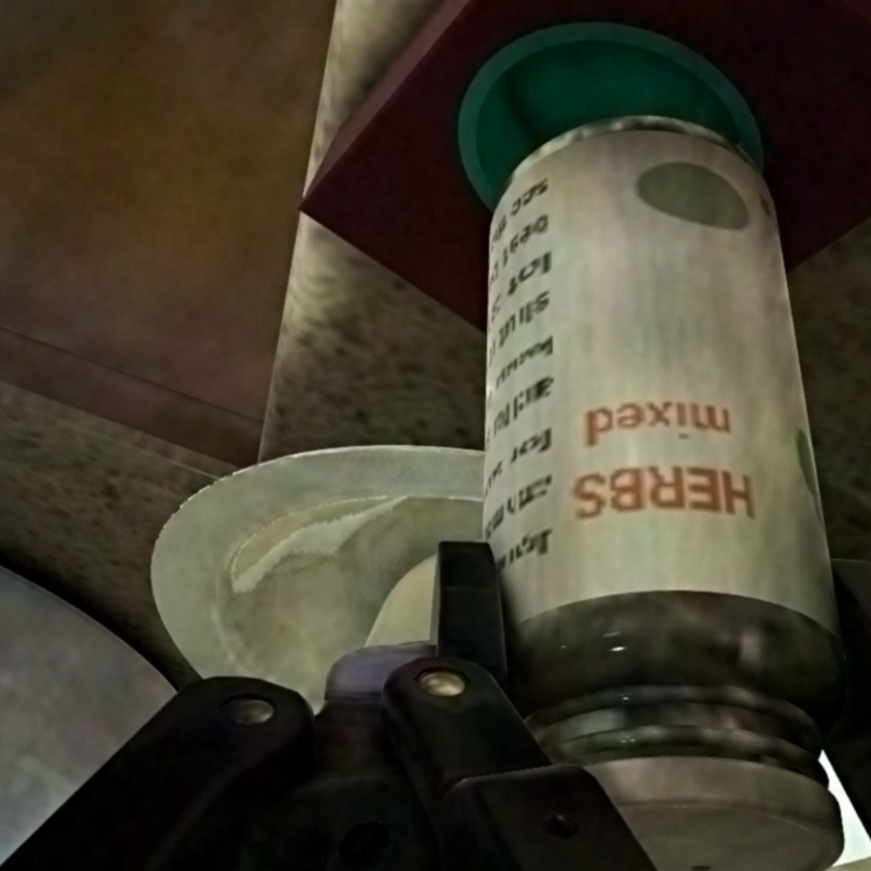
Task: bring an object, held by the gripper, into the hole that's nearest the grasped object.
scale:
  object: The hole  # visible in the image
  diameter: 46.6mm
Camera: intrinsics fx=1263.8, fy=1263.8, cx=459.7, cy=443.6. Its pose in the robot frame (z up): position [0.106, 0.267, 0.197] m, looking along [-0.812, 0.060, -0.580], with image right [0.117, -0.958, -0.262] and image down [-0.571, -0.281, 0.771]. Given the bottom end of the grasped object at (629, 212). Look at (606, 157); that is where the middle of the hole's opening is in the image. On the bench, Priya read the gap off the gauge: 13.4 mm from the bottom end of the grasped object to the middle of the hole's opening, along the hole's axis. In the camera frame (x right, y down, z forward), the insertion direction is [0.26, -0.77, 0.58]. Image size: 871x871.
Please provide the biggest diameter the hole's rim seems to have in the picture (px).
272
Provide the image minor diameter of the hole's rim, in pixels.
212
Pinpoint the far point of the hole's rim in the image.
(580, 251)
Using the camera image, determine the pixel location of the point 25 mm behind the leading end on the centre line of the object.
(637, 329)
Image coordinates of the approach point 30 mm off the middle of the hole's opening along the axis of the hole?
(569, 278)
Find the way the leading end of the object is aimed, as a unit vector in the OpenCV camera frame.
[0.03, -0.82, 0.57]
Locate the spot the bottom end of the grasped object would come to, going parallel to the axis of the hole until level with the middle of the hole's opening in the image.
(644, 160)
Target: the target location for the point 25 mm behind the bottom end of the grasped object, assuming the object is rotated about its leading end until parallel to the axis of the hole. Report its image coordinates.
(599, 321)
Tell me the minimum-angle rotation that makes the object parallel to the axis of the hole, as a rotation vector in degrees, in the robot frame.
[-14, 1, 0]
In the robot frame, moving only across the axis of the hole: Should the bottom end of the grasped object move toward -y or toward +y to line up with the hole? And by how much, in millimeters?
6 mm +y
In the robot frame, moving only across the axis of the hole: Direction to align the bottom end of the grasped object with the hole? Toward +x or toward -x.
-x
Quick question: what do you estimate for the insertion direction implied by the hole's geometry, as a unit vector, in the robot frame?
[0.00, 0.00, -1.00]
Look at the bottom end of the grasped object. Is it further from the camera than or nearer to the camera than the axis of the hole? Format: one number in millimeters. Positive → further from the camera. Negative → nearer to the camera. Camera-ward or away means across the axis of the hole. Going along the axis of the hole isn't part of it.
-2
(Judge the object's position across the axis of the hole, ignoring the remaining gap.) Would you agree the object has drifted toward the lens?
Yes
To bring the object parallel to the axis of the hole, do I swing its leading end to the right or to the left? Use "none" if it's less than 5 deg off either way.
right
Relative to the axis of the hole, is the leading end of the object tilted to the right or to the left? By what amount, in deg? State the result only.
14 deg left
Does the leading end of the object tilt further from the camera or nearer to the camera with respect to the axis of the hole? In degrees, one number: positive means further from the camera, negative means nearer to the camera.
-1
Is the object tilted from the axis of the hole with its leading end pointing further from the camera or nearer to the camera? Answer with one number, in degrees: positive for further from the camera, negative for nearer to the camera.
-1
